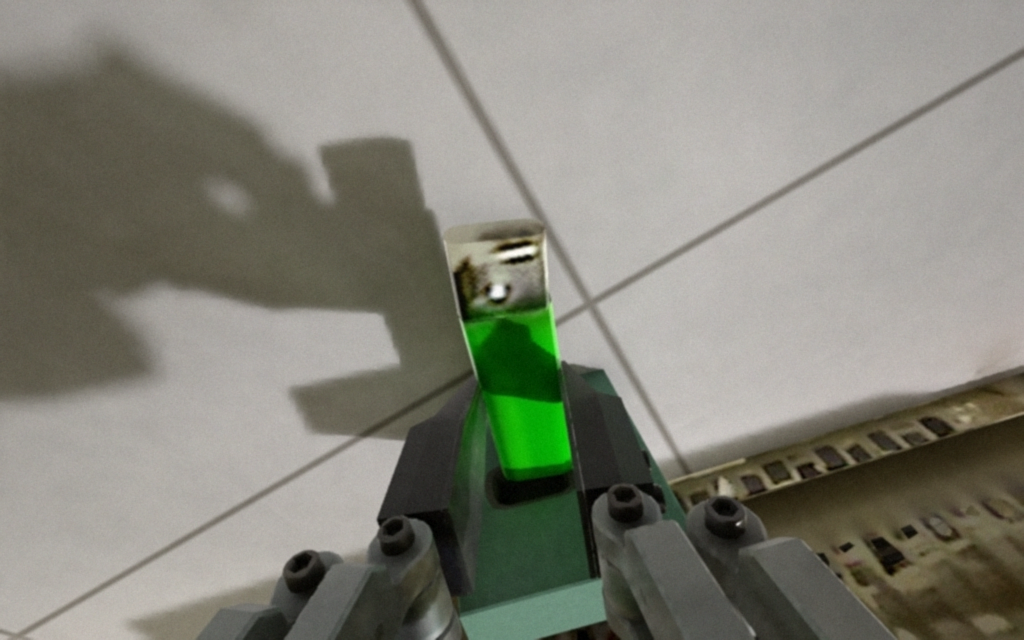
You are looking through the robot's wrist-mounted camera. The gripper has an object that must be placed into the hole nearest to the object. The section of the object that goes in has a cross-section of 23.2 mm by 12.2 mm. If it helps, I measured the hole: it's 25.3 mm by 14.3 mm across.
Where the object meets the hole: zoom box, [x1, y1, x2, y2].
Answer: [310, 220, 680, 590]
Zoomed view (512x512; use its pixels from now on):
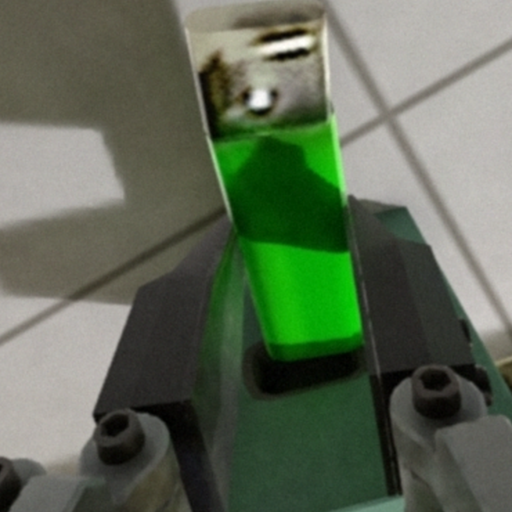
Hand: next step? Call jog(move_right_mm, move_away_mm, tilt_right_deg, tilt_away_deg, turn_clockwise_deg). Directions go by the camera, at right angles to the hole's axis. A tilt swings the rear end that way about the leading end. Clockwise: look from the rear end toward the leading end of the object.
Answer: jog(-3.2, -3.2, 1, 0, -7)
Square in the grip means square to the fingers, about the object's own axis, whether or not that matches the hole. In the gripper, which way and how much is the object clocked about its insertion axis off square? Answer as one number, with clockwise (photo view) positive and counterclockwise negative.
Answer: -3°
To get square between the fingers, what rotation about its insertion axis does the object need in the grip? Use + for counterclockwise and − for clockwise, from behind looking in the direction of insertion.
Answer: -3°
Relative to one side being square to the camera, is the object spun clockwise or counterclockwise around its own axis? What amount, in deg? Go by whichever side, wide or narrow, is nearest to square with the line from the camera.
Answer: 3° clockwise
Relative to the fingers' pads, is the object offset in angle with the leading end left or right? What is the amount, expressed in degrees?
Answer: 1° left
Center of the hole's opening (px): (305, 359)
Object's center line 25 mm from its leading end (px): (300, 257)
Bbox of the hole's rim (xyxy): [252, 327, 360, 394]
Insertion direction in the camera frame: [0.14, 0.82, 0.55]
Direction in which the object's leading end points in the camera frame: [0.16, 0.82, 0.54]
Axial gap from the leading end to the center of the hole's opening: 4 mm
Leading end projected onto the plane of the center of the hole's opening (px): (317, 345)
